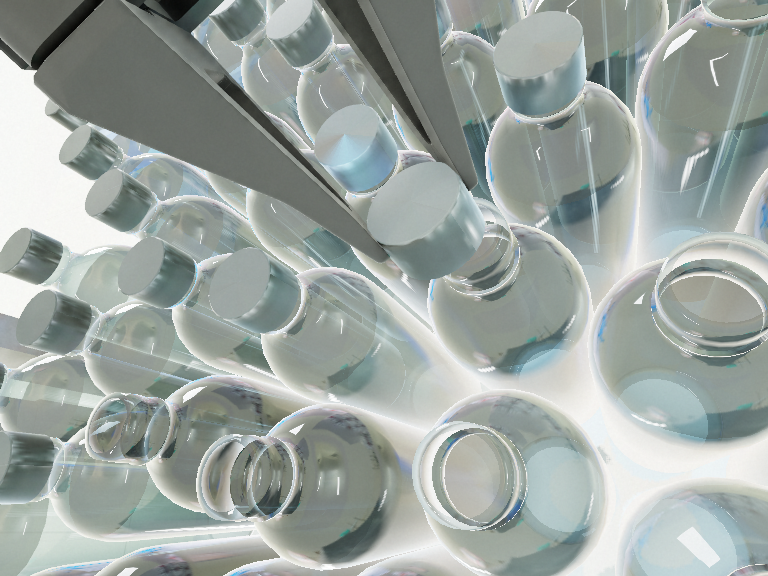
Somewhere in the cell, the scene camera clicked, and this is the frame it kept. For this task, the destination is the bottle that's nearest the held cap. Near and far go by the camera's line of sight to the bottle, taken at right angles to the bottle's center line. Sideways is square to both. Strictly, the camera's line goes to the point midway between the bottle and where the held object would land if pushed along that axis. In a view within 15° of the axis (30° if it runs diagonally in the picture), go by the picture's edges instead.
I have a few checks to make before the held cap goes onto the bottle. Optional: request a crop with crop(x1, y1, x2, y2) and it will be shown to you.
crop(290, 140, 520, 370)
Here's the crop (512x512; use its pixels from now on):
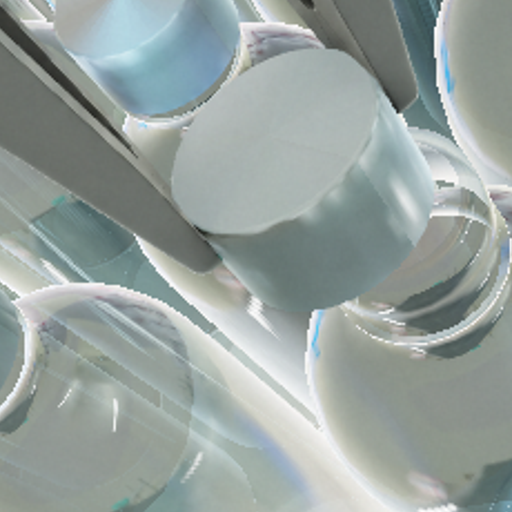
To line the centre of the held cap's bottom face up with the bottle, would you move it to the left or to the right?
right
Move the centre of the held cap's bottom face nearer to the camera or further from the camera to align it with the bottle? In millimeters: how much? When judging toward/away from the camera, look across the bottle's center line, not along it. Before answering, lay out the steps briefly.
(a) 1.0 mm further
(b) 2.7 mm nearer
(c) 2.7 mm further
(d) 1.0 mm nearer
Leading end at (330, 219), bottle at (385, 206)
Gap along the axis ≈ 6.0 mm
Pushed straight on, it lands at (345, 240)
Its miss has a component of 6.1 px nearer to the camera
Scale that way ≈ 6.26 px/mm
Offset = 6.1 / 6.26 = 1.0 mm
So: a
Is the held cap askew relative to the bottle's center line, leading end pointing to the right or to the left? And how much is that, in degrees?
right, 1°
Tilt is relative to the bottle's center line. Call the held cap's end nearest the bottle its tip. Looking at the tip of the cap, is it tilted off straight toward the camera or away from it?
Toward
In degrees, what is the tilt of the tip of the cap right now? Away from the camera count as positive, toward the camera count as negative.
-12°
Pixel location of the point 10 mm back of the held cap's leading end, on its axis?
(295, 172)
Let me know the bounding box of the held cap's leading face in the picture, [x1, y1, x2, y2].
[236, 133, 434, 311]
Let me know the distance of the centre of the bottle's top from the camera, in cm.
14.0 cm
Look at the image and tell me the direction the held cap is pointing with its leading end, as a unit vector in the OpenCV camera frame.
[0.52, 0.50, 0.69]
